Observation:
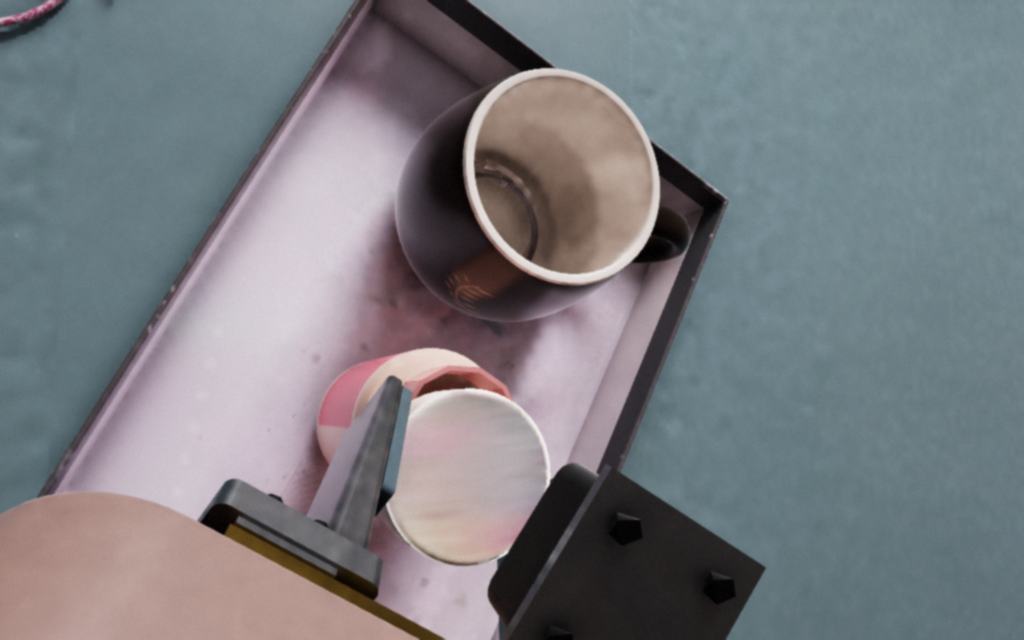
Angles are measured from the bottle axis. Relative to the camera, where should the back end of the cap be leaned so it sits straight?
Away from the camera
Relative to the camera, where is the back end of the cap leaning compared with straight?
Toward the camera
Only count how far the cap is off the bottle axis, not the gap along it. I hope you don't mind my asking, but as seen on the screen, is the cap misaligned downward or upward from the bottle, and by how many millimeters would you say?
Downward, 11.1 mm
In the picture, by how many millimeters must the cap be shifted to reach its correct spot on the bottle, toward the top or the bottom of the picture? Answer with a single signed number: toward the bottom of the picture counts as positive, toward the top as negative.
-11.1 mm
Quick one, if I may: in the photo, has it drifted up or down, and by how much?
Down, 11.1 mm
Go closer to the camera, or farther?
Farther.
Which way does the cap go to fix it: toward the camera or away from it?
Away from the camera, 5.7 mm.
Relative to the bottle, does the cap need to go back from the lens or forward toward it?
Back from the lens, 5.7 mm.
